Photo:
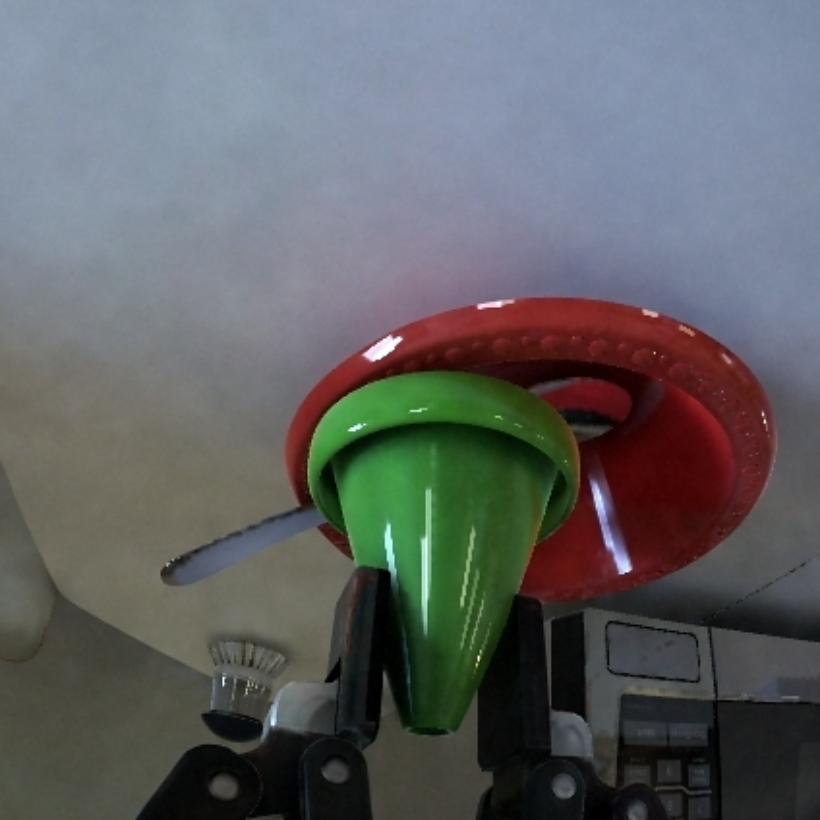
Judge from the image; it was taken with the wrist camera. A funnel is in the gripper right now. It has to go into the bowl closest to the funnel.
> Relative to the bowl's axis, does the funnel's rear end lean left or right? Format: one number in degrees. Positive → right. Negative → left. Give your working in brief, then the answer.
Leading end at (444, 462)
50 mm back along its center line: (435, 645)
If it were straight, that would be at (431, 646)
The difference has a component of 4.4 px right
At about 4.52 px/mm, that's 4.4 / 4.52 = 1.0 mm
Its rear end leans asin(1.0 / 50) = 1° that way, so its leading end points left
Final answer: +1
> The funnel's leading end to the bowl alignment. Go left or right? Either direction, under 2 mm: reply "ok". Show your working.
Leading end at (444, 462), bowl at (532, 512)
Gap along the axis ≈ 2.0 mm
Pushed straight in, it lands at (445, 456)
Its miss has a component of 87.9 px left
Scale that way ≈ 3.53 px/mm
Offset = 87.9 / 3.53 = 24.9 mm
Final answer: right
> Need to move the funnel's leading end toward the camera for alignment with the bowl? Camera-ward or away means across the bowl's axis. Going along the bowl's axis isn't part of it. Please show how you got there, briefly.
Leading end at (444, 462), bowl at (532, 512)
Gap along the axis ≈ 2.0 mm
Pushed straight in, it lands at (445, 456)
Its miss has a component of 55.4 px toward the camera
Scale that way ≈ 1.98 px/mm
Offset = 55.4 / 1.98 = 28.0 mm
Final answer: no
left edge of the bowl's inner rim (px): (315, 509)
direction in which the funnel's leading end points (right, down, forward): [0.11, -0.79, 0.61]
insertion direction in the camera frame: [0.13, -0.79, 0.60]
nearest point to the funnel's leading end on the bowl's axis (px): (532, 518)
